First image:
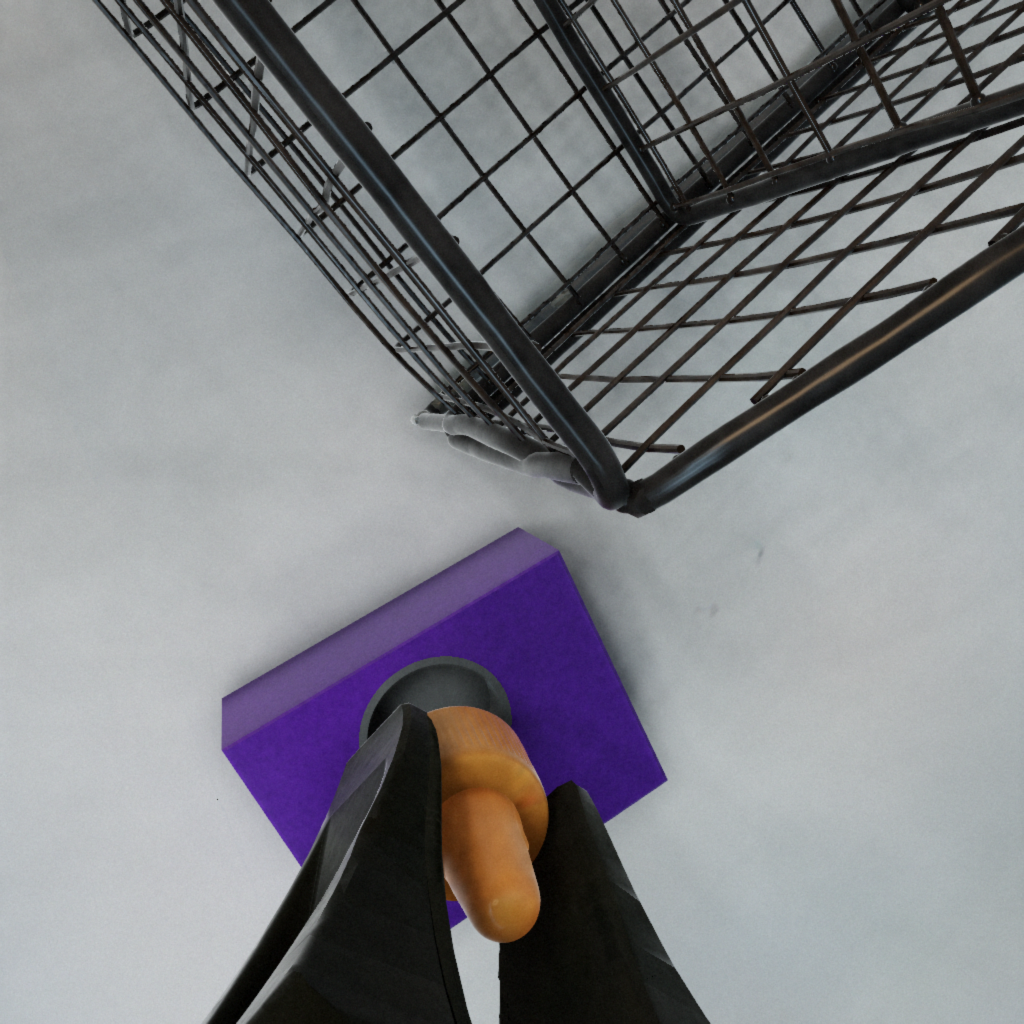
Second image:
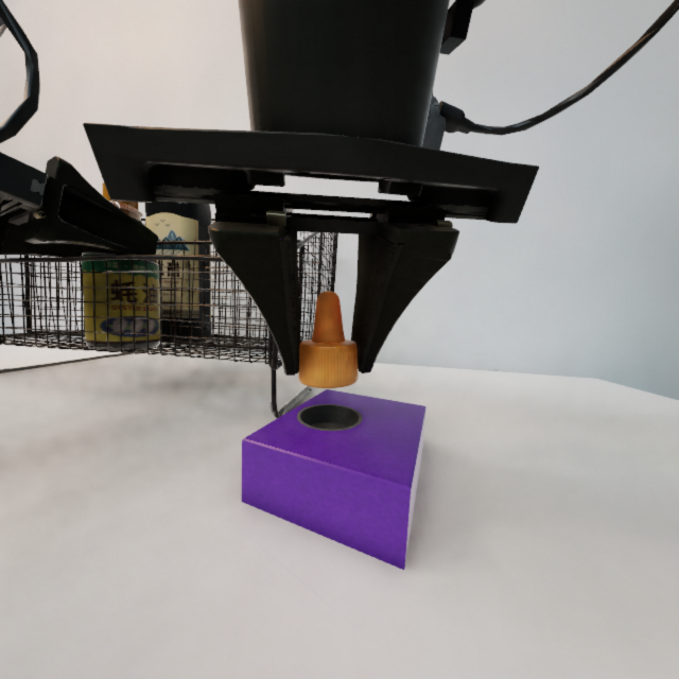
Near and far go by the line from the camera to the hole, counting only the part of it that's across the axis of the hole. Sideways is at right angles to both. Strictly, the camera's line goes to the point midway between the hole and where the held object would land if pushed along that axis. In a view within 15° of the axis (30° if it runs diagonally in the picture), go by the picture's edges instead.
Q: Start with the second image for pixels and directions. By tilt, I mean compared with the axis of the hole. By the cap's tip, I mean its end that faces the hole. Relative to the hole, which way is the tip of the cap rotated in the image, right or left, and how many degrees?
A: Right, 2.6 degrees
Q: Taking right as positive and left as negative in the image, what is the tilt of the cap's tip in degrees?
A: 2.6°
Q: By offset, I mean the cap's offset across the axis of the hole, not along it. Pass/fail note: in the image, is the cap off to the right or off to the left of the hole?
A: Off to the left
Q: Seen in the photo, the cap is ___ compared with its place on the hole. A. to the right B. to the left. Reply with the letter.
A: B
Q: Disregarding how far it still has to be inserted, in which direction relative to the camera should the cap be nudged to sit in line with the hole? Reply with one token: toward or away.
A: away
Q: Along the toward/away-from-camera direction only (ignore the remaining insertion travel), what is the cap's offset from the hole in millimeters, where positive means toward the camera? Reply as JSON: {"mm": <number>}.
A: {"mm": 1.7}
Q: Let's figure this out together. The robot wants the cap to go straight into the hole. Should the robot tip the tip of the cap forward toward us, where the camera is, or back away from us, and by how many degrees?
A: Forward toward us, 2.0 degrees.
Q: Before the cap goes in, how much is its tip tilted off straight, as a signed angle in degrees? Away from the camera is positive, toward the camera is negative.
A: +2.0°
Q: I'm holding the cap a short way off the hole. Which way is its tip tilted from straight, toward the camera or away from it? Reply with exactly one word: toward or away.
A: away
